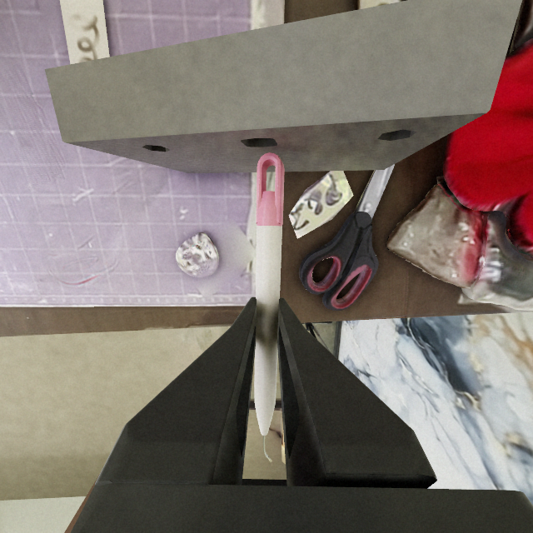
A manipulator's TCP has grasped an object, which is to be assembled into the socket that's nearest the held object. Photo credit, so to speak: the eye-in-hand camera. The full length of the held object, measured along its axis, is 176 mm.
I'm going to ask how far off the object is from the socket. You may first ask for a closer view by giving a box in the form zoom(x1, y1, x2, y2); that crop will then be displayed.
zoom(210, 100, 360, 250)
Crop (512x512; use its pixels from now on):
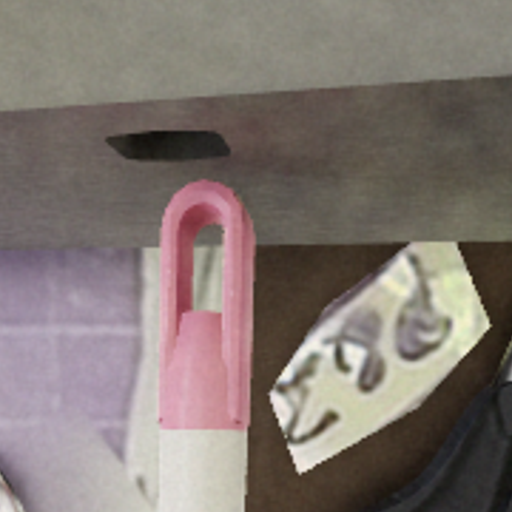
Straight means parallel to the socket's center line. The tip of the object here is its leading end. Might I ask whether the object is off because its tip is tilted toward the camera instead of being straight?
No
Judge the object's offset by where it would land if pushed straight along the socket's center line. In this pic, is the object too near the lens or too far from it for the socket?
Too far
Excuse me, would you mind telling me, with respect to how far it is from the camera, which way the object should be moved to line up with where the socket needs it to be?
Nearer the camera
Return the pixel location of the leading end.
x=209, y=187
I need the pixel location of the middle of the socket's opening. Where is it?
x=169, y=146
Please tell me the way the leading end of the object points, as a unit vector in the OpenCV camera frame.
[0.02, -0.98, -0.17]
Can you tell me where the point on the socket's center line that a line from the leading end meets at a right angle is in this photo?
x=169, y=175
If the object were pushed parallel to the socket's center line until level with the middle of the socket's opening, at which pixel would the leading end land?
x=210, y=161
